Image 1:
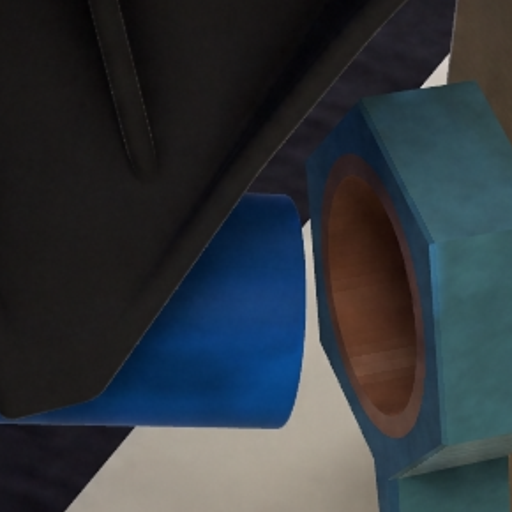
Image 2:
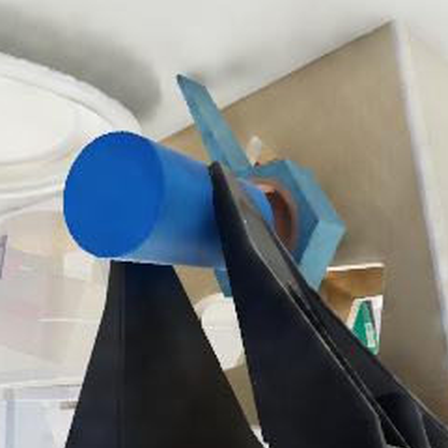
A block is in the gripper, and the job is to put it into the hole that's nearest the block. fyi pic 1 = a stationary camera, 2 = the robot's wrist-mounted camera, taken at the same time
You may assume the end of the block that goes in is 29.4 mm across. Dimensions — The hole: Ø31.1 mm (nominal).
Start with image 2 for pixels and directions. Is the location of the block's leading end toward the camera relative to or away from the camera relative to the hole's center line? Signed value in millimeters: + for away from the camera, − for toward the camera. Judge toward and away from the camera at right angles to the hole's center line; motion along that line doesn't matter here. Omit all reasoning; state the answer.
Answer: 0.0

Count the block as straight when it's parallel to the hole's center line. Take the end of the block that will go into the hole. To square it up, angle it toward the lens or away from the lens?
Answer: Toward the lens

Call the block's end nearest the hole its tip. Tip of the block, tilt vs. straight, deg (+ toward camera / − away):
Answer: -13°

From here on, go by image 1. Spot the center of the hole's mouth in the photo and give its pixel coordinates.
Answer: x=370, y=296

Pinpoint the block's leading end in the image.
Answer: x=284, y=312

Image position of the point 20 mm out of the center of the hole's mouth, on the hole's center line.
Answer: x=221, y=323

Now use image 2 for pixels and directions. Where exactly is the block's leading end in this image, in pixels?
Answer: x=231, y=224

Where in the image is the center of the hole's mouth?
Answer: x=253, y=229

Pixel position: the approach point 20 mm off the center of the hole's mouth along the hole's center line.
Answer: x=213, y=220

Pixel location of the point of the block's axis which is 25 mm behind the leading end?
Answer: x=191, y=214

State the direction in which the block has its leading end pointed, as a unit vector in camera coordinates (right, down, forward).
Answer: [0.45, 0.12, 0.88]

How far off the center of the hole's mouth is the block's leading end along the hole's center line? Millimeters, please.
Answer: 11.6 mm

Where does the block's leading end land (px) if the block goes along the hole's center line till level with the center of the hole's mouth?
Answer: x=253, y=229

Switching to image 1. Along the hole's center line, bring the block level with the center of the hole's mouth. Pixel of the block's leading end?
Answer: x=370, y=296

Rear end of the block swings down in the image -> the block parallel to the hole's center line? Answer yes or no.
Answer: yes
